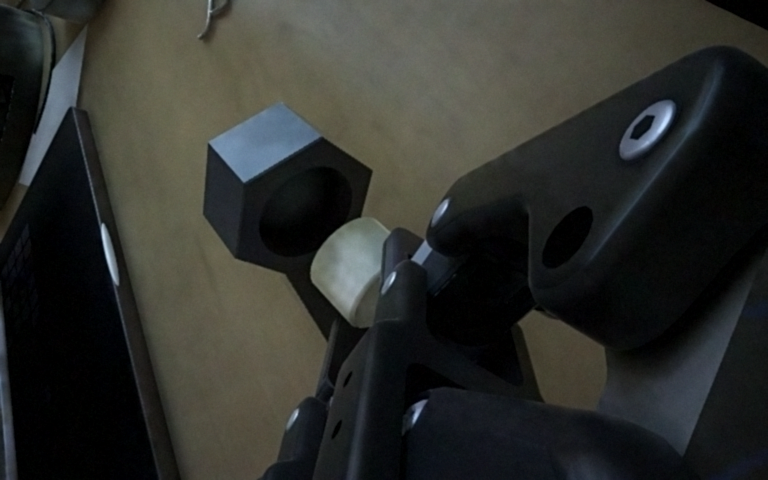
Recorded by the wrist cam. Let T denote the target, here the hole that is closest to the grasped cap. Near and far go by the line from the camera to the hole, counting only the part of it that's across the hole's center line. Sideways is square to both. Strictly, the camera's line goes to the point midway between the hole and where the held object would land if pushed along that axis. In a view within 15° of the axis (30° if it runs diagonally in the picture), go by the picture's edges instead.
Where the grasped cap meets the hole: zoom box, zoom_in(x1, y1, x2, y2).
zoom_in(240, 120, 440, 320)
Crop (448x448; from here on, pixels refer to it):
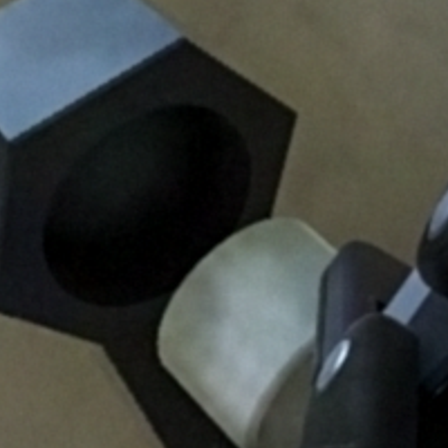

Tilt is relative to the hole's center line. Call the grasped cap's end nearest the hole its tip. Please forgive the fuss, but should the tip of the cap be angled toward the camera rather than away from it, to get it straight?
No

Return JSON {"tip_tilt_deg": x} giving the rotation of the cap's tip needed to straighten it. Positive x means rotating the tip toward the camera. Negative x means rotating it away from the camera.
{"tip_tilt_deg": -7.9}

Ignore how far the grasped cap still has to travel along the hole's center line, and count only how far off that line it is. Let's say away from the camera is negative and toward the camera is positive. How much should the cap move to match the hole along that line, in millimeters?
+13.0 mm

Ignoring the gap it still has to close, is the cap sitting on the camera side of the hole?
No
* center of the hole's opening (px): (152, 209)
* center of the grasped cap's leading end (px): (240, 299)
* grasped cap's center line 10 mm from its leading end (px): (289, 347)
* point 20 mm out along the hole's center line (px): (238, 299)
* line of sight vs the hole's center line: 45.4°
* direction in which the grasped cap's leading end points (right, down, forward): [-0.64, -0.59, 0.48]
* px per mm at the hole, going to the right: 8.0
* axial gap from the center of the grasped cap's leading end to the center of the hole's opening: 9.9 mm
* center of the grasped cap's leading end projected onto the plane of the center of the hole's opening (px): (200, 257)
